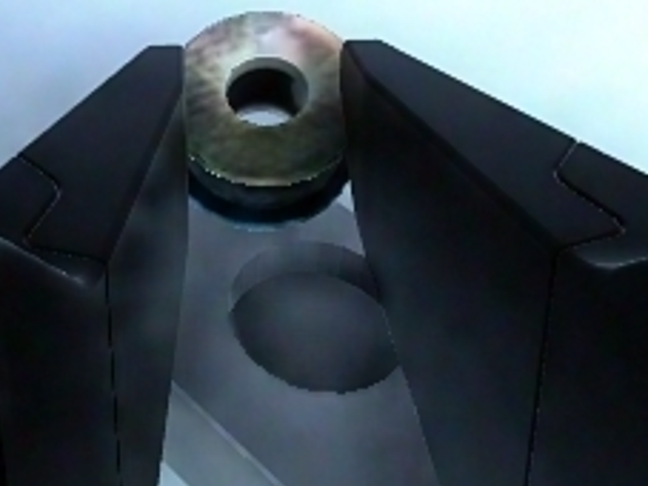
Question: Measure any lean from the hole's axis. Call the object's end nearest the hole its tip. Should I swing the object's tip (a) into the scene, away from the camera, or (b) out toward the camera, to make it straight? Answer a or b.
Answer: b
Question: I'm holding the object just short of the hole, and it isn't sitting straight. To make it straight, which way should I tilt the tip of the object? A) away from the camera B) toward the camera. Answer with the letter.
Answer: B
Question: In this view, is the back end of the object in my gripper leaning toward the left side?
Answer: Yes
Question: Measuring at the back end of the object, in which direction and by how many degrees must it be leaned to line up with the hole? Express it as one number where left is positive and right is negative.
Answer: -3°
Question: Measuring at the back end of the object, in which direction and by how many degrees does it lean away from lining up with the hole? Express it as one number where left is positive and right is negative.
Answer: +3°
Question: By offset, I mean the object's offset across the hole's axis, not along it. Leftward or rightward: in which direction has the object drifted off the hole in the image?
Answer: Leftward
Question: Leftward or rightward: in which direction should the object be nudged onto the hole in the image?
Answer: Rightward
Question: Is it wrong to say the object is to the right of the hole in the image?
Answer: Yes
